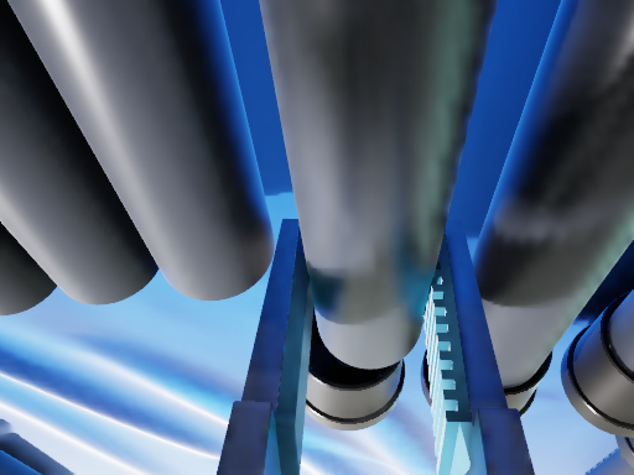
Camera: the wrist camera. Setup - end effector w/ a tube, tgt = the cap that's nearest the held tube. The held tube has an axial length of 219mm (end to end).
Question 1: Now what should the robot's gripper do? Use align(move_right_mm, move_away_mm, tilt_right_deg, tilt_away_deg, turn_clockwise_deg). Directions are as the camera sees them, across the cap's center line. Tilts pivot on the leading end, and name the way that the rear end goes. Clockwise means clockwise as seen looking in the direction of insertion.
align(-4.7, 1.7, 1, 4, 0)
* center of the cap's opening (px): (349, 336)
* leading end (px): (369, 318)
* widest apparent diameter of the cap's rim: 98 px
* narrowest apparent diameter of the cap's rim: 90 px
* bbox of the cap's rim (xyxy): [300, 292, 397, 383]
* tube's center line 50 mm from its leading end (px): (371, 219)
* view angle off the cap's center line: 23°
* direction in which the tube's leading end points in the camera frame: [0.06, 0.45, 0.89]
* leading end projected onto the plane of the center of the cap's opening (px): (367, 343)
